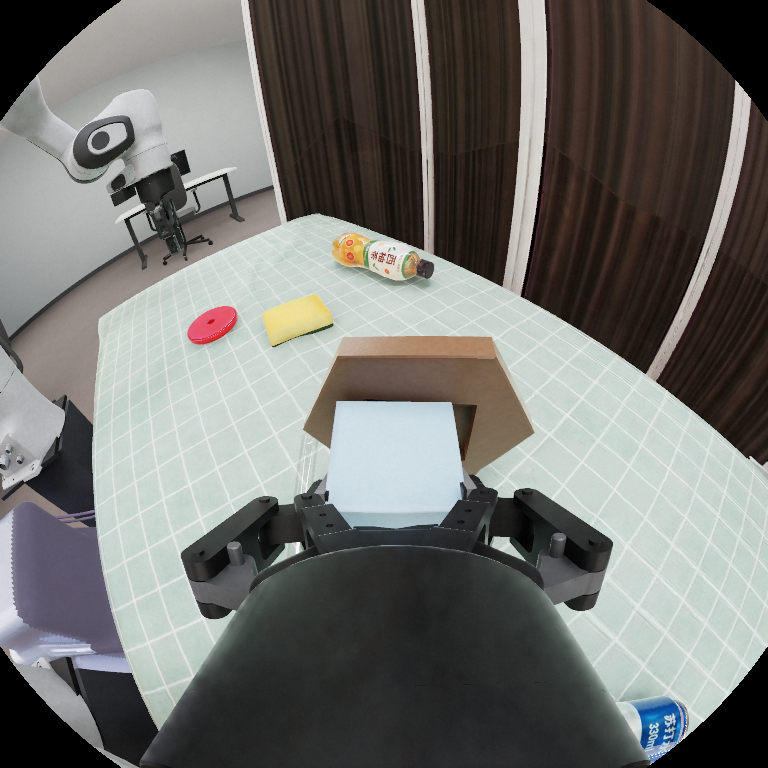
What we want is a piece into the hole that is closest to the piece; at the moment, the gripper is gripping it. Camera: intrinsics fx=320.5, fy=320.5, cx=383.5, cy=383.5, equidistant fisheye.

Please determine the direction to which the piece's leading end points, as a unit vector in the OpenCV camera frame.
[0.01, -0.71, 0.71]
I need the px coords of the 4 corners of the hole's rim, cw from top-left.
(356, 399), (478, 400), (464, 460), (371, 459)
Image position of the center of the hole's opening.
(417, 434)
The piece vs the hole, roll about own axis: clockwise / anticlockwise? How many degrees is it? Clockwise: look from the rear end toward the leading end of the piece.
1 deg clockwise
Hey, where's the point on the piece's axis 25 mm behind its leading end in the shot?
(394, 468)
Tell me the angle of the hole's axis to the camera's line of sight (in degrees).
57
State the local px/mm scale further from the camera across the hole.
0.8
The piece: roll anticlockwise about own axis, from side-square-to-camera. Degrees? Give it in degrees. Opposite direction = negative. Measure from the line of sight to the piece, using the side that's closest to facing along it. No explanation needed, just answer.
2
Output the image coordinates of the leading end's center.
(393, 435)
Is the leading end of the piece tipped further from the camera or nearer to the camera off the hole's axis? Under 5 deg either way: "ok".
ok
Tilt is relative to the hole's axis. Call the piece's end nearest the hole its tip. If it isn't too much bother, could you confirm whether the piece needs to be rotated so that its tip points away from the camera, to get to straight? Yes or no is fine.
No
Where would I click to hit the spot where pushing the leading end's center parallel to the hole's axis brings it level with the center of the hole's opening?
(394, 430)
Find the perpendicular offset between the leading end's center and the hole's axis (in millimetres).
16.2
